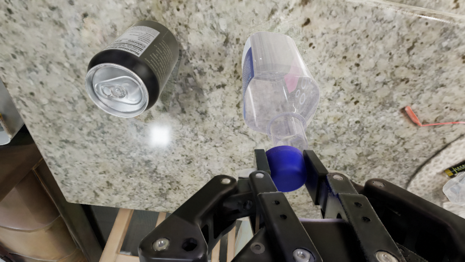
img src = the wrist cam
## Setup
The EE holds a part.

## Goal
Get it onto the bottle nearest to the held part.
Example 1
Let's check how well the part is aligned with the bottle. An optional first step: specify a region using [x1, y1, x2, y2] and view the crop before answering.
[220, 110, 320, 210]
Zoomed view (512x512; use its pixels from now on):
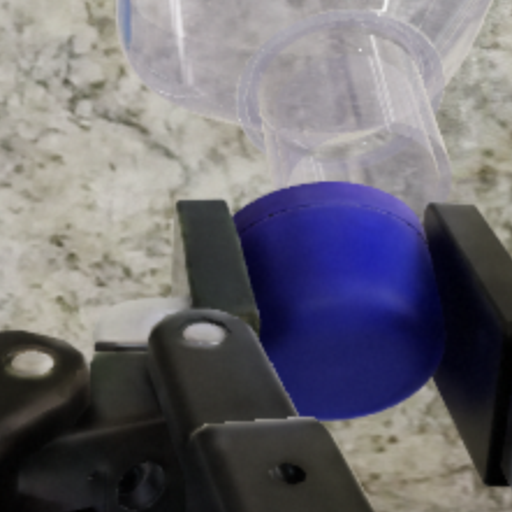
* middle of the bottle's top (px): [362, 187]
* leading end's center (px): [316, 252]
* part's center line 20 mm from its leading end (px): [337, 370]
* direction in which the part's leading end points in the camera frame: [0.02, -0.69, 0.73]
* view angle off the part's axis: 51°
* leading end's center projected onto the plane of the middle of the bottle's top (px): [311, 226]
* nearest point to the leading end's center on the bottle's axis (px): [368, 213]
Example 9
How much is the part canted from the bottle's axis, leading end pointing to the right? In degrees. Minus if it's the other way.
1
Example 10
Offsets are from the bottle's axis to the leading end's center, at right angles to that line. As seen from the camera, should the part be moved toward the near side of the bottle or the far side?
near
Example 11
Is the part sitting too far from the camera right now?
Yes
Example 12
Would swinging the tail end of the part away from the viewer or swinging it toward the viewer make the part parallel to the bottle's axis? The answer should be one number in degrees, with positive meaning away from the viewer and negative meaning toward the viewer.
-4
